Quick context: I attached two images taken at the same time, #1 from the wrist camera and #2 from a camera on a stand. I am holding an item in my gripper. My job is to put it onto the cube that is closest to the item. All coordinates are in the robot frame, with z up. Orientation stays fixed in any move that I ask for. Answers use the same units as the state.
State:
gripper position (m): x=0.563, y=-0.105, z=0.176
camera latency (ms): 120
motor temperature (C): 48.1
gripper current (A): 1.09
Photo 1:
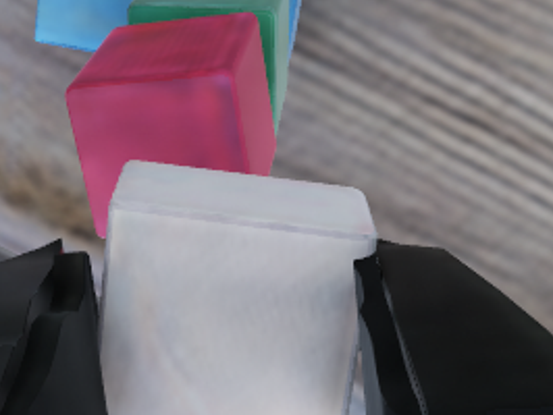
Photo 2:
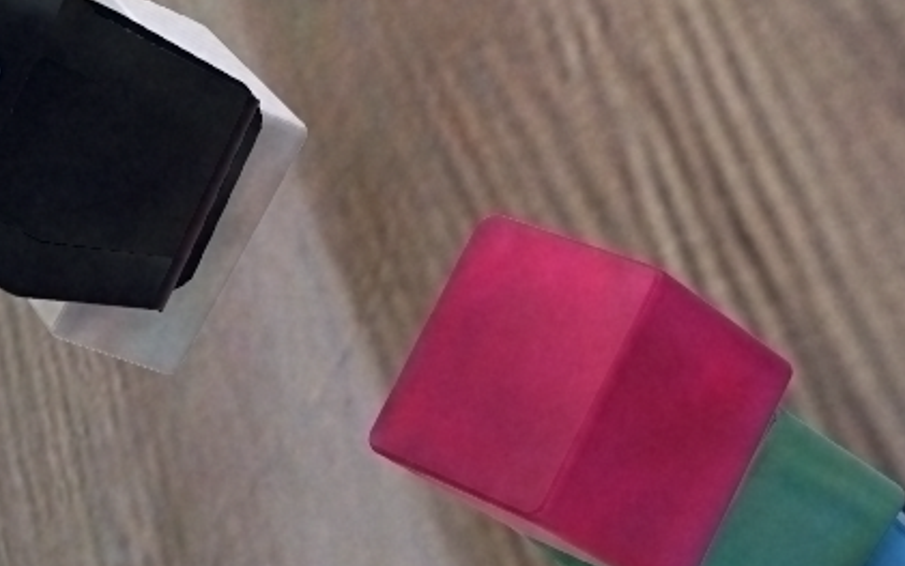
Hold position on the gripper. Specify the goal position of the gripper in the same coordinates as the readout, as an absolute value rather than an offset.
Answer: x=0.563, y=-0.105, z=0.176
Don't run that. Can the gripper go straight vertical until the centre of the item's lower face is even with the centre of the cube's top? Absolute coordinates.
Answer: x=0.563, y=-0.105, z=0.142
